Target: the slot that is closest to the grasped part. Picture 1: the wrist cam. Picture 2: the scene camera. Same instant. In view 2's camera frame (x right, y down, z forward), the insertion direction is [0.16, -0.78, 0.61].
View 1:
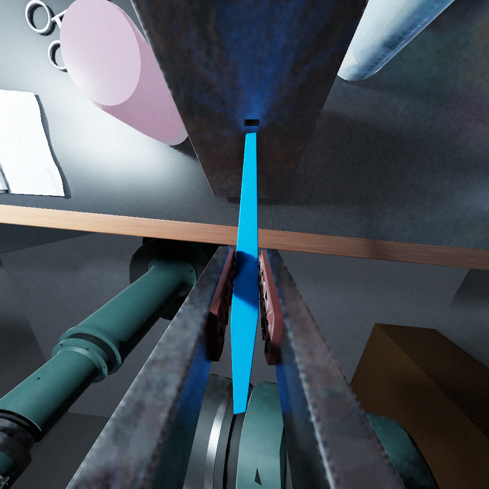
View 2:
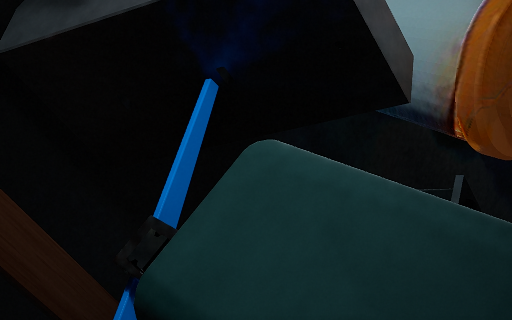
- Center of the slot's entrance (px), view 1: [251, 122]
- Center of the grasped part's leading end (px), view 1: [251, 133]
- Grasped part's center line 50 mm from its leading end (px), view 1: [248, 219]
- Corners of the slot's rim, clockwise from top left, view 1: [243, 119], [259, 119], [258, 126], [243, 125]
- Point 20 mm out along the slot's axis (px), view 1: [249, 154]
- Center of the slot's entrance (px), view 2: [225, 75]
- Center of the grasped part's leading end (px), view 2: [212, 81]
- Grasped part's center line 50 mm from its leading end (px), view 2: [172, 198]
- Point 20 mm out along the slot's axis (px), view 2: [214, 117]
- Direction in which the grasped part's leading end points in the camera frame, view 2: [0.23, -0.80, 0.55]
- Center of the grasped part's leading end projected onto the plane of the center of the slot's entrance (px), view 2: [213, 78]
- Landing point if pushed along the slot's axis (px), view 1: [251, 131]

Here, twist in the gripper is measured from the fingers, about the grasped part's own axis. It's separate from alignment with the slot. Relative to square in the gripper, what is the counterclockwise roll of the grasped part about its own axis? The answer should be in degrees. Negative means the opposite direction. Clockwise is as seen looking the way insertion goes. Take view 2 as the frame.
-2

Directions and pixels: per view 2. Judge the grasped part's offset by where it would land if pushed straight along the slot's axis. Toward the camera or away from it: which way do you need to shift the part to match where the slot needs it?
Toward

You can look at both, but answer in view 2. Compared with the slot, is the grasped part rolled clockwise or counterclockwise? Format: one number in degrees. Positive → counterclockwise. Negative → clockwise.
-3

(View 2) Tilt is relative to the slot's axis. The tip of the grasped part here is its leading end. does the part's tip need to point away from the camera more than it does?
yes

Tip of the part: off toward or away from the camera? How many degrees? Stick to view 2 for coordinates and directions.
Toward, 4°

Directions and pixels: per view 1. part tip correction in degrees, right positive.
2

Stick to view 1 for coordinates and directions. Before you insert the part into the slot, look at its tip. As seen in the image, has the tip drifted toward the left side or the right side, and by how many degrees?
The left side, 2 degrees
